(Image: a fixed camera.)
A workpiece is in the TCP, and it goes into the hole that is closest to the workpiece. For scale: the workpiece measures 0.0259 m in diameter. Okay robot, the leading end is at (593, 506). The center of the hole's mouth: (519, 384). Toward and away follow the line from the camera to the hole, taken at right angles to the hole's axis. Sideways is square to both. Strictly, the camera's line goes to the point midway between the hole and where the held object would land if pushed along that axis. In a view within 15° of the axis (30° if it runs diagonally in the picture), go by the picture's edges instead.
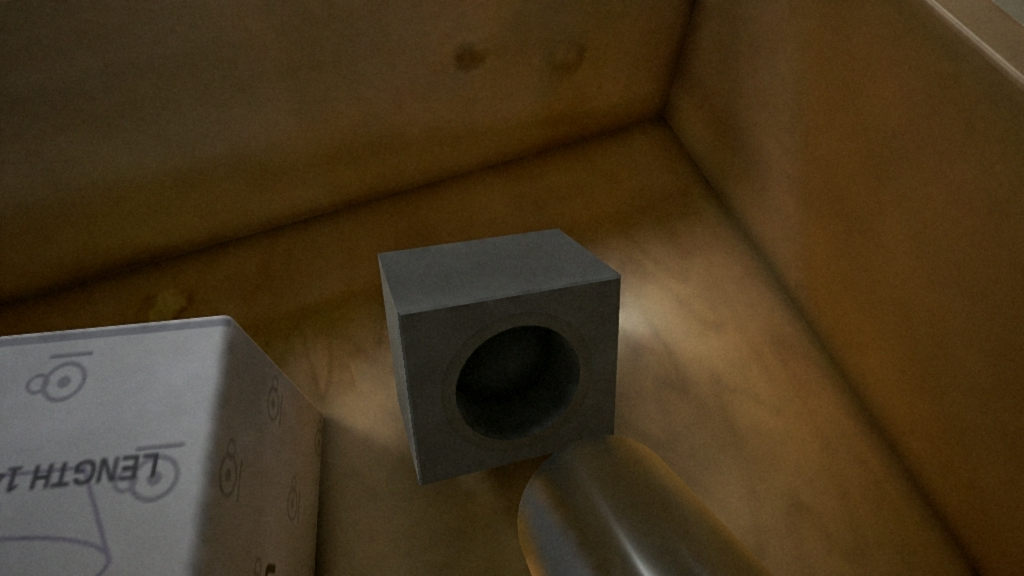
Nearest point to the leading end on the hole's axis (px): (585, 490)
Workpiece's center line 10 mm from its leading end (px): (618, 546)
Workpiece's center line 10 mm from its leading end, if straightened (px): (624, 555)
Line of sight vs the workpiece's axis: 38°
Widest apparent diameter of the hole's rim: 131 px
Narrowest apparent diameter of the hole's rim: 105 px
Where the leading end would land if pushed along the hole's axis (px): (527, 399)

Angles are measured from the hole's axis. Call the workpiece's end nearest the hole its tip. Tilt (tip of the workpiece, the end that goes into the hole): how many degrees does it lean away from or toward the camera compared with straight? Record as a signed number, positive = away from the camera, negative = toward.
12°

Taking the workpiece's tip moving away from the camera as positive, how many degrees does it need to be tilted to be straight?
-12°

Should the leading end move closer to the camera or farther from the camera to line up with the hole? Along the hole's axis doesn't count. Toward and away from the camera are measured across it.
Closer

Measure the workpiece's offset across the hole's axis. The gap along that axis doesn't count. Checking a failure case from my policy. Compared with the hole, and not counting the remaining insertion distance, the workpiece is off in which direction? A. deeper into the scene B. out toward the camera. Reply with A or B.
A
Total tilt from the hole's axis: 12°
